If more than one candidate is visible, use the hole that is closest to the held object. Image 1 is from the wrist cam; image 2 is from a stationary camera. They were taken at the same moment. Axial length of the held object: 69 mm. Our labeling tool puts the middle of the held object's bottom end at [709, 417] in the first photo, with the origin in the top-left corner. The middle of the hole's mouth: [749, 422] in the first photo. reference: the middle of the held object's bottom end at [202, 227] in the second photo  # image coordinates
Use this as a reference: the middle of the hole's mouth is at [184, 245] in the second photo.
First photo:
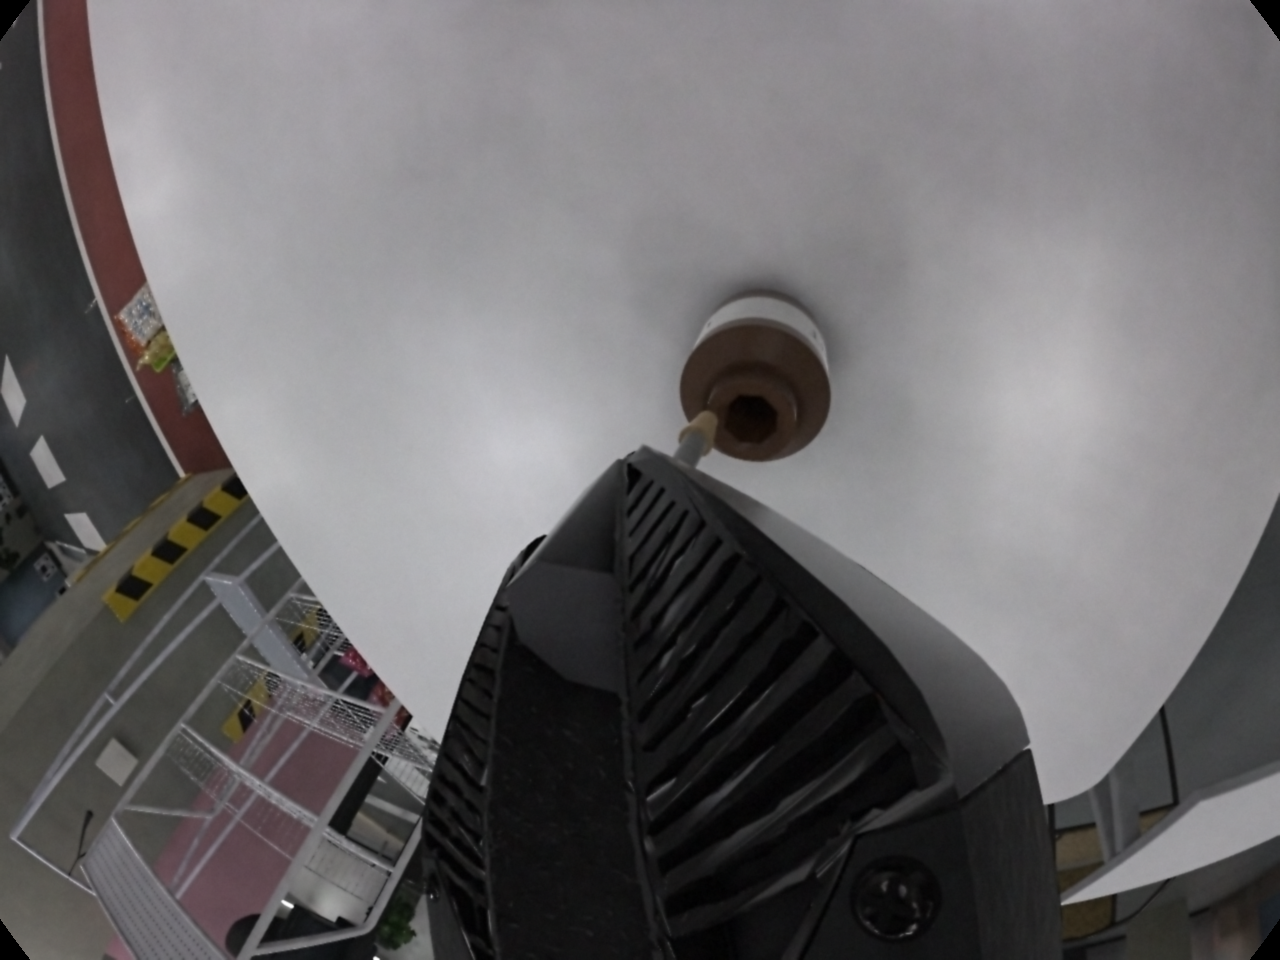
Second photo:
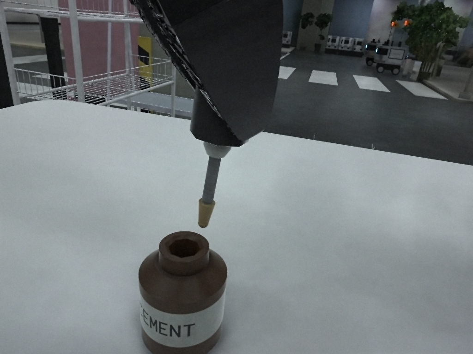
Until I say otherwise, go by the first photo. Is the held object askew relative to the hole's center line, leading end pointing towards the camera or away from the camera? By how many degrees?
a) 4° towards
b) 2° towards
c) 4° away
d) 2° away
c

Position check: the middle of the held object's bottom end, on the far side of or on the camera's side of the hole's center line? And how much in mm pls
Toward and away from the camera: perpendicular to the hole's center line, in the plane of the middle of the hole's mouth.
Camera's side, 1.8 mm

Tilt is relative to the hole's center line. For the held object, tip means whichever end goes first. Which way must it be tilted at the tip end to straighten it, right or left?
left
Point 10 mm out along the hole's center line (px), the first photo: [745, 443]
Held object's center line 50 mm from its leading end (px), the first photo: [636, 545]
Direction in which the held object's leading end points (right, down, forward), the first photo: [0.33, -0.48, 0.81]
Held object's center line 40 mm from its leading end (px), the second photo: [217, 144]
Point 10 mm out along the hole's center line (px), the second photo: [184, 226]
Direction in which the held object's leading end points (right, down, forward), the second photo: [-0.19, 0.89, 0.40]
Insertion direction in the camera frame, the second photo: [-0.09, 0.90, 0.43]
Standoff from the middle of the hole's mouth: 5.8 mm
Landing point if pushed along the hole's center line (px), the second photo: [202, 237]
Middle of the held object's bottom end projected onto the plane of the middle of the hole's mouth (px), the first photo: [712, 406]

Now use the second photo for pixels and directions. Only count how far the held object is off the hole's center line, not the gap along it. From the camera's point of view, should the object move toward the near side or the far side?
Toward the near side.

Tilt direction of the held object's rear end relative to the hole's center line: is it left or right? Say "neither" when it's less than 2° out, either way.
Right
